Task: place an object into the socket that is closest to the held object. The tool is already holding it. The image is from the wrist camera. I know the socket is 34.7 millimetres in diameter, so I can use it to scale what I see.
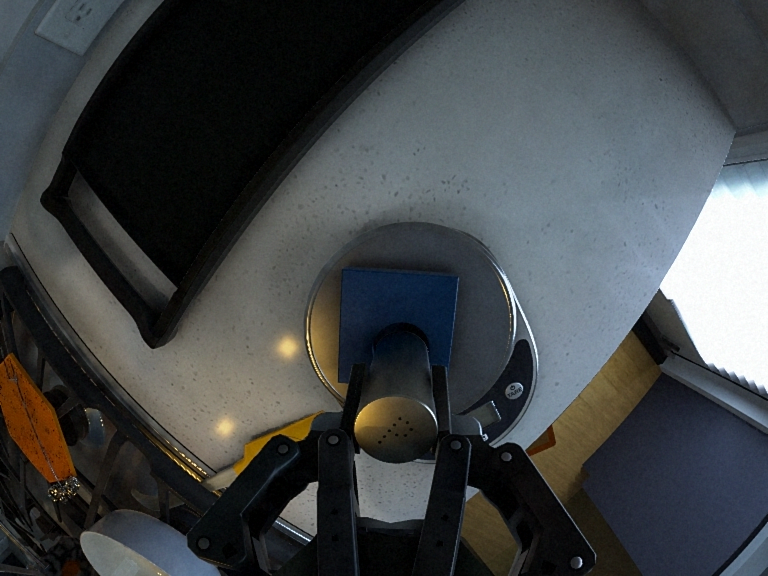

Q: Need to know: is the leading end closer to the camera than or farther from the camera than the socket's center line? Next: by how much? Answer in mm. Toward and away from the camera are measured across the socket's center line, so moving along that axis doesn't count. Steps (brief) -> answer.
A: Leading end at (401,356), socket at (401,350)
Gap along the axis ≈ 4.5 mm
Pushed straight in, it lands at (401,354)
Its miss has a component of 3.9 px farther from the camera
Scale that way ≈ 1.55 px/mm
Offset = 3.9 / 1.55 = 2.5 mm
=> 2.5 mm farther
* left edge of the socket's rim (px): (372,352)
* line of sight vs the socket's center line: 19 deg
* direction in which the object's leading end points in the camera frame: [0.07, -0.16, 0.98]
